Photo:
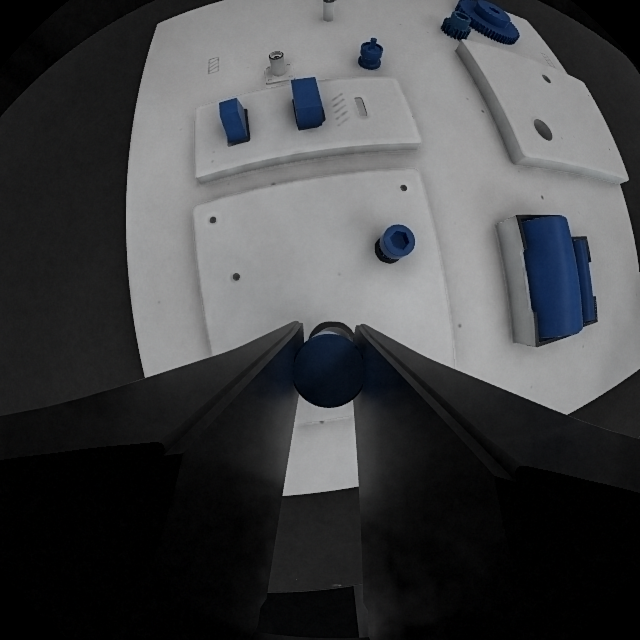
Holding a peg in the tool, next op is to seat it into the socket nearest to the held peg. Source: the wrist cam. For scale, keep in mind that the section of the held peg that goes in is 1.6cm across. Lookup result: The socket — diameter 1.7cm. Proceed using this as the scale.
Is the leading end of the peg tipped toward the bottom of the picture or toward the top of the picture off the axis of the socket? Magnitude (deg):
down, 4.0 degrees
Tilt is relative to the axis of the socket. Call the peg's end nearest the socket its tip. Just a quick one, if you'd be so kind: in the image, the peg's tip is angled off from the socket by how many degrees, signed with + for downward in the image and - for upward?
+4.0°
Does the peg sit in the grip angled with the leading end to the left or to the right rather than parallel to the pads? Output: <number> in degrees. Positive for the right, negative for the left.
-0.2
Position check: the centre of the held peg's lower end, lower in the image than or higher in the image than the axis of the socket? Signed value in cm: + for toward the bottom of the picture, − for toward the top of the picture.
0.0
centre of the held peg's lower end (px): (327, 351)
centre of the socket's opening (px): (332, 346)
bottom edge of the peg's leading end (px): (326, 372)
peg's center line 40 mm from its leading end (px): (328, 366)
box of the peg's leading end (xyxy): [306, 331, 347, 372]
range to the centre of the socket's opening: 12.1 cm
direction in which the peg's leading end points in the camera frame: [0.02, 0.03, 1.00]
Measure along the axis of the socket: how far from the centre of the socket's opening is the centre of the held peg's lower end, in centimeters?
Unclear when looking along the axis: probably 0.7 to 2 cm. A look from the side would help.
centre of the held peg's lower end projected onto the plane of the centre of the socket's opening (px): (326, 347)
